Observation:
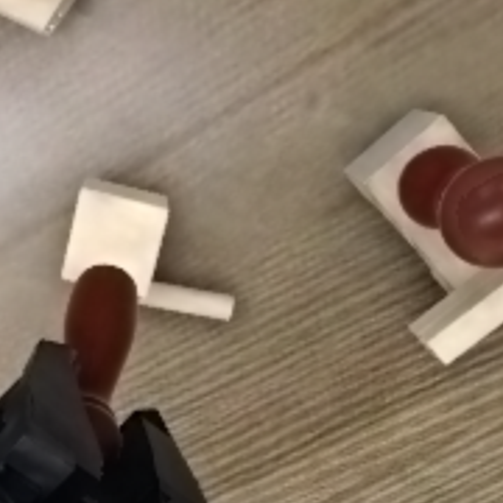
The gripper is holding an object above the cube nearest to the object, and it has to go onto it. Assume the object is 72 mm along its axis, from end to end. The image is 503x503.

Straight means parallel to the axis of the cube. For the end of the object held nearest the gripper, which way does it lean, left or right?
left

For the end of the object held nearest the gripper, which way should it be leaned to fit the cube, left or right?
right

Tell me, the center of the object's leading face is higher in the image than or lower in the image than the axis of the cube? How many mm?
lower, 4 mm

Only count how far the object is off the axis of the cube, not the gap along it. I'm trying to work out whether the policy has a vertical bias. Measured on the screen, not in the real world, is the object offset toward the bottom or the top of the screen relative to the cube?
Bottom

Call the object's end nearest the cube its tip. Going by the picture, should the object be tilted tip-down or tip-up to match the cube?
tip-down

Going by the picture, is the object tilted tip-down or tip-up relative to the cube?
tip-up

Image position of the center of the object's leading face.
(106, 290)

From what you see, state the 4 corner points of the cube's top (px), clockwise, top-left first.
(79, 188), (170, 210), (146, 300), (60, 279)

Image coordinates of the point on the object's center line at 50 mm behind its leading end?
(86, 403)

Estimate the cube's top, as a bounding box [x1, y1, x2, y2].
[60, 188, 170, 300]

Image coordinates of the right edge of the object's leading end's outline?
(137, 291)

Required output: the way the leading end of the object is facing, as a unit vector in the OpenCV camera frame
[0.10, -0.56, 0.82]

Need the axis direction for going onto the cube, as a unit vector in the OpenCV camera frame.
[0.06, -0.32, 0.94]

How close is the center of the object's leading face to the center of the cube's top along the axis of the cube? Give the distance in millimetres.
Hard to tell from nearly end-on: about 31 to 58 mm. A side view would settle it.

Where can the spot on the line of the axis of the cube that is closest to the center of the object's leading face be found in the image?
(108, 275)

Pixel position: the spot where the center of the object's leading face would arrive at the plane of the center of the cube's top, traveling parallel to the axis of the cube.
(112, 258)

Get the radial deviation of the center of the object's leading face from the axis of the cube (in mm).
4 mm
